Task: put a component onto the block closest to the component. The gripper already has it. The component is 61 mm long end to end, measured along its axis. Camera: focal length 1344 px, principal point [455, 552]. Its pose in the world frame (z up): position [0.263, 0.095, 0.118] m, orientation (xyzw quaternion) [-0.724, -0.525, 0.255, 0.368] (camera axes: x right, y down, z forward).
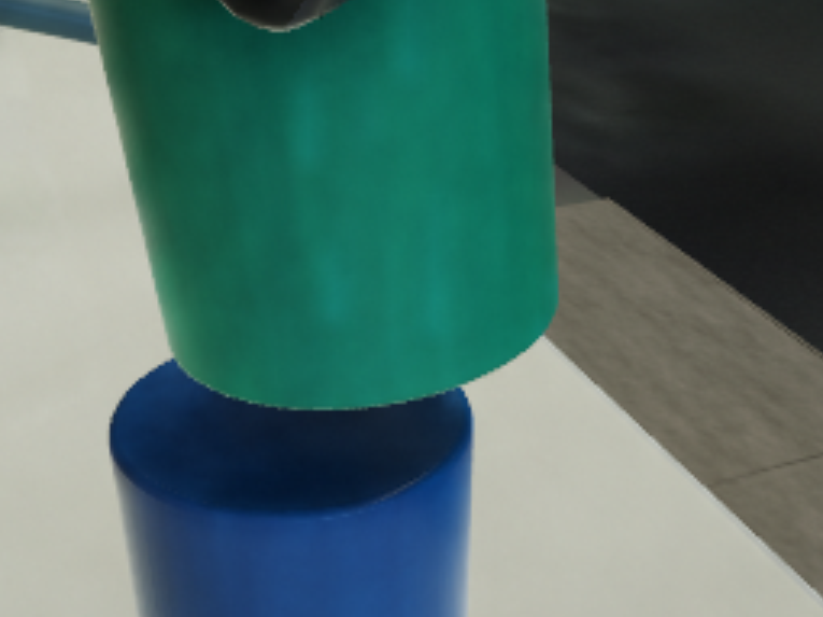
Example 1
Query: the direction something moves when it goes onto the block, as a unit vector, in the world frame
[0.00, 0.00, -1.00]
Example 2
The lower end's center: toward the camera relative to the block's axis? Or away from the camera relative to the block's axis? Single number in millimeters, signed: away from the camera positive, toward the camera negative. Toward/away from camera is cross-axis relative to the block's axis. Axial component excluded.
-3
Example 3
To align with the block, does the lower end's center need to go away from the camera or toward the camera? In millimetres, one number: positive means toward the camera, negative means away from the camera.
-3
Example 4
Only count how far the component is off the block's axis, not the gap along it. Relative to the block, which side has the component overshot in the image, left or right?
Right
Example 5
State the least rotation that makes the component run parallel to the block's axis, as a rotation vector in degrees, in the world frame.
[-5, 2, 0]
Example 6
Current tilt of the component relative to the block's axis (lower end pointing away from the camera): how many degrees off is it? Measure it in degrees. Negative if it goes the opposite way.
-1
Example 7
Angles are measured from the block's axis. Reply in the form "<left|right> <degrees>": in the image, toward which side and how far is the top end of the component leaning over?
left 6
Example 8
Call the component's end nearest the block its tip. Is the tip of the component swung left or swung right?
It's swung right.
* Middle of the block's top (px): [292, 411]
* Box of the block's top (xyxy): [108, 326, 475, 516]
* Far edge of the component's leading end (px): [356, 238]
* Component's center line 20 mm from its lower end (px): [327, 45]
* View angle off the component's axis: 64°
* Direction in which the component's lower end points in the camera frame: [0.08, 0.80, 0.59]
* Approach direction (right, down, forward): [-0.02, 0.80, 0.60]
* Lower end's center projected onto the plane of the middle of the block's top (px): [366, 425]
